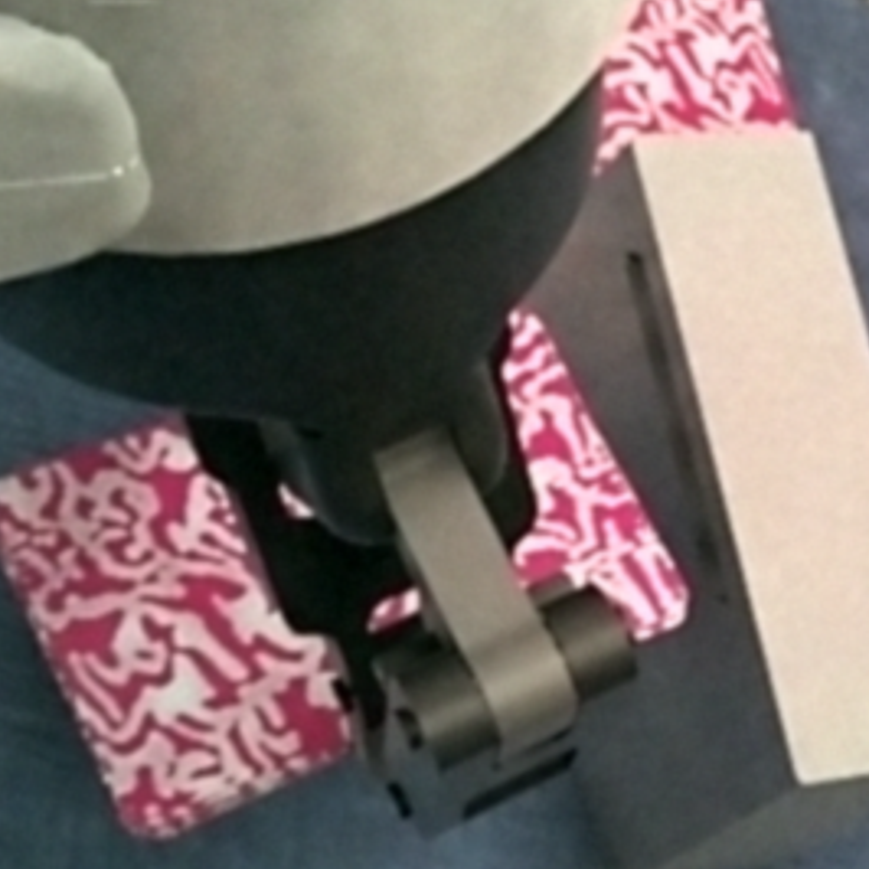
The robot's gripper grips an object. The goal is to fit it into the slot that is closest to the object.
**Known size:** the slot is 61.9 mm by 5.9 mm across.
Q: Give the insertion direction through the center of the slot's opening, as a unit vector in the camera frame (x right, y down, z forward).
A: [0.84, -0.06, 0.54]
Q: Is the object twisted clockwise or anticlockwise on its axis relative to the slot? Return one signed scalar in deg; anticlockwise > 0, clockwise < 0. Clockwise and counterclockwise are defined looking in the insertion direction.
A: 11
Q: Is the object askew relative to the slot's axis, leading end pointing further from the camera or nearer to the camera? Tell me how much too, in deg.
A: Nearer, 7°
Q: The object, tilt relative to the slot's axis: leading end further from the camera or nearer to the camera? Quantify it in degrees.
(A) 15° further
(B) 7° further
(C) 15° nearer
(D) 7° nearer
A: D
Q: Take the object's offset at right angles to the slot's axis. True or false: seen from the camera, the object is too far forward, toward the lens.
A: True
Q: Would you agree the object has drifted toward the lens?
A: Yes
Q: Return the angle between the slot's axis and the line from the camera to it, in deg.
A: 61°
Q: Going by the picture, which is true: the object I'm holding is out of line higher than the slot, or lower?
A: lower
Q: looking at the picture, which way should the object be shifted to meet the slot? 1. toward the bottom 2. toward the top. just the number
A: 2
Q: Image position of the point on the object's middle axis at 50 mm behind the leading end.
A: (306, 569)
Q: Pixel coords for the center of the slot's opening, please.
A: (675, 425)
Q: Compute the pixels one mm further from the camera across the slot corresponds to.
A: 3.1
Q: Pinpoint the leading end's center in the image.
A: (607, 453)
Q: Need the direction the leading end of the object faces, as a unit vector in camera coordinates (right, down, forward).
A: [0.84, -0.33, 0.42]
